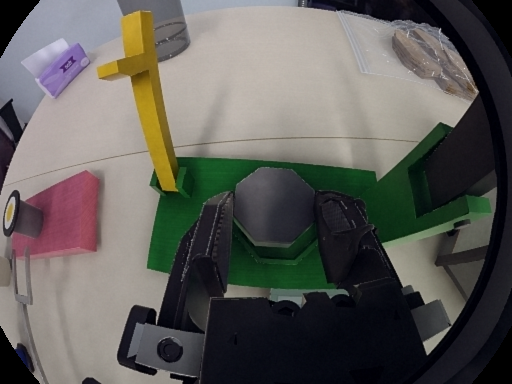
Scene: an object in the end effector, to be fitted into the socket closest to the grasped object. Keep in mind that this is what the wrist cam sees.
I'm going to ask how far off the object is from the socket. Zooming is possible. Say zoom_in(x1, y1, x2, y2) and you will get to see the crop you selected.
zoom_in(160, 130, 320, 290)
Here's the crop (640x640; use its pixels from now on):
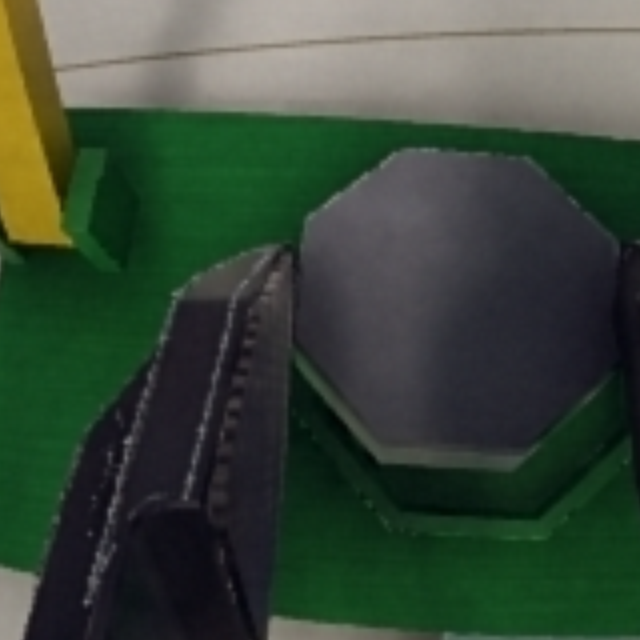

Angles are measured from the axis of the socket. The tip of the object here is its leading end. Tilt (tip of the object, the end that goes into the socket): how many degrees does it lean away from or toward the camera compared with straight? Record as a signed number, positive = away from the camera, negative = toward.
-5°

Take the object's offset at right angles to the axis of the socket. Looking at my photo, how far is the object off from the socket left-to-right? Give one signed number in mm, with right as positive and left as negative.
-5.1 mm

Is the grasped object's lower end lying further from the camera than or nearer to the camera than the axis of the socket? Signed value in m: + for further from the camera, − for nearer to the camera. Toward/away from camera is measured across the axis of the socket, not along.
0.0030

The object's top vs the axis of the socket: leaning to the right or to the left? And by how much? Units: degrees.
0°
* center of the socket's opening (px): [478, 356]
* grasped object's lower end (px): [453, 320]
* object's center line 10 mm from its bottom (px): [460, 293]
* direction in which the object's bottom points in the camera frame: [-0.01, 0.45, 0.90]

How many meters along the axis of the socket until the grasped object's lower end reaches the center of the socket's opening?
Hard to tell when looking along the axis: roughly 0.0030 to 0.0160 m. A look from the side would help.
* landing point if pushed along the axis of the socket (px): [452, 328]
